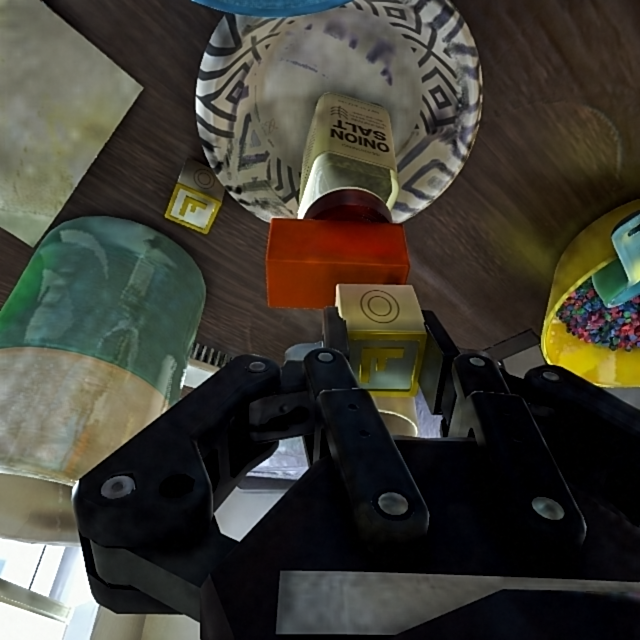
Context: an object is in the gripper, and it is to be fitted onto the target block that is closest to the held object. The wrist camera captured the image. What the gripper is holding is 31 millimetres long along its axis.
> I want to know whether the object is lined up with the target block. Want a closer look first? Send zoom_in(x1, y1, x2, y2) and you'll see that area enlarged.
zoom_in(190, 160, 580, 550)
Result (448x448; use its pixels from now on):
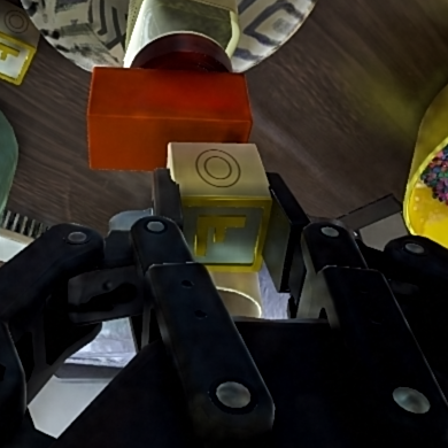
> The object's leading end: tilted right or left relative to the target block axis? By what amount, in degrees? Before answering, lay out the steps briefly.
Leading end at (208, 177)
30 mm back along its center line: (218, 235)
If it were straight, that would be at (214, 249)
The difference has a component of 4.6 px right
At about 3.29 px/mm, that's 4.6 / 3.29 = 1.4 mm
Its back end leans asin(1.4 / 30) = 3° that way, so its leading end points left
So: 3 deg left
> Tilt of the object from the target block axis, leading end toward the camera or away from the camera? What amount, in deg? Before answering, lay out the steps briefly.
If it were straight, the object would be seen about 48° from end-on
It's seen about 36° from end-on
Its back end leans 48 - 36 = 12° toward the camera, so its leading end points away from the camera
So: 12 deg away
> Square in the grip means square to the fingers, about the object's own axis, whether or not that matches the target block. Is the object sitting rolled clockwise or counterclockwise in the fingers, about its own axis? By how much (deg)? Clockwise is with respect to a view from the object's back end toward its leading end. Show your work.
Across its leading end, its midline runs from (166, 176) to (250, 178)
Square in the fingers, that would run from (166, 175) to (250, 179)
So it's rolled about 1° counterclockwise
So: 1 deg counterclockwise
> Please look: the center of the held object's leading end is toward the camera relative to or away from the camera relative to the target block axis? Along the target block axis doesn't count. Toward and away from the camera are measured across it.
Toward
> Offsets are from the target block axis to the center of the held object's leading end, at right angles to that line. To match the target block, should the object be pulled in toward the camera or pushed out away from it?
Pushed out
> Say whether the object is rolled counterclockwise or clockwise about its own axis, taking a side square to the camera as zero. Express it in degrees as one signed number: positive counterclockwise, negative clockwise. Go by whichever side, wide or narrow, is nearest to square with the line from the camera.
-14
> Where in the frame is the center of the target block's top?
(167, 147)
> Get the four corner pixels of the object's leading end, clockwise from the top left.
(168, 140), (256, 142), (244, 210), (163, 209)
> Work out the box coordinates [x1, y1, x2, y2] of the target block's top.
[86, 115, 254, 176]
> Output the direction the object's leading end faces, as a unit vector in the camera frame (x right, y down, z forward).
[-0.02, -0.59, 0.80]
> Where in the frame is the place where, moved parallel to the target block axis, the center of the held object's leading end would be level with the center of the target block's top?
(205, 142)
